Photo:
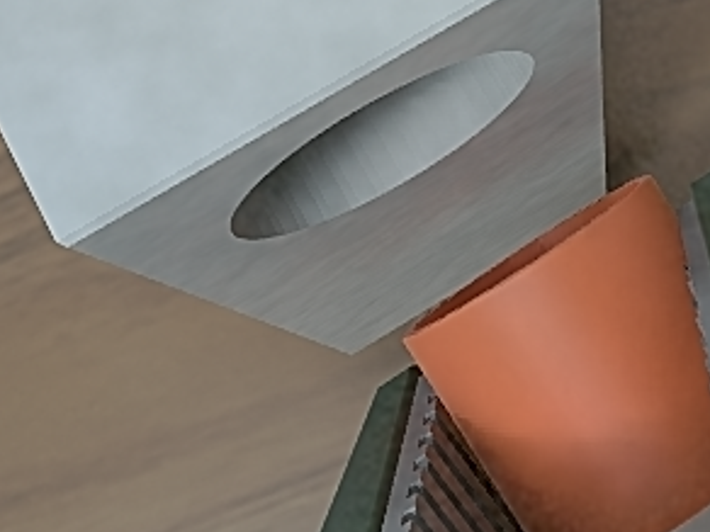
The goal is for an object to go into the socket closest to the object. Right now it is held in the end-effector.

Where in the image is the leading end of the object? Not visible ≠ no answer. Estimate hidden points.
(526, 254)
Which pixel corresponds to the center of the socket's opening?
(387, 147)
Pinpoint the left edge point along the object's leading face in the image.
(400, 336)
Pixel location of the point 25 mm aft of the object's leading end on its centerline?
(672, 483)
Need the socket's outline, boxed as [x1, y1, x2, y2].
[230, 50, 534, 239]
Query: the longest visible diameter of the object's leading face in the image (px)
297 px
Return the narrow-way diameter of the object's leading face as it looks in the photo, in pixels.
18 px
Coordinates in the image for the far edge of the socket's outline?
(409, 178)
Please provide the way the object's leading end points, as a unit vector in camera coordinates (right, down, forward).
[-0.54, -0.84, 0.05]
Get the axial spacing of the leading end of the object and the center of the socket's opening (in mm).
11 mm
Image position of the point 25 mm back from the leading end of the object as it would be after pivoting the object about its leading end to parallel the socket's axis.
(669, 495)
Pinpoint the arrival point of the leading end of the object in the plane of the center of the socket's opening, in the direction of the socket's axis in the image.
(468, 155)
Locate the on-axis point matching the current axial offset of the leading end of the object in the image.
(453, 261)
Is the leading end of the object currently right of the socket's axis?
Yes
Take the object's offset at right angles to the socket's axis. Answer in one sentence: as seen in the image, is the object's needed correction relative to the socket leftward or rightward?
Its needed correction is leftward.
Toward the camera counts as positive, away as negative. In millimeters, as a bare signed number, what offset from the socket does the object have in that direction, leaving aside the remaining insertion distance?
-18
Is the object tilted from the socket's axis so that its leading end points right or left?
Left
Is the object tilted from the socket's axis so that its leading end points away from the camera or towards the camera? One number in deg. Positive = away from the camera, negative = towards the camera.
-12
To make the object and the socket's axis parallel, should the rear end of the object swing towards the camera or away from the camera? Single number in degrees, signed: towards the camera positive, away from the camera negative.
+12
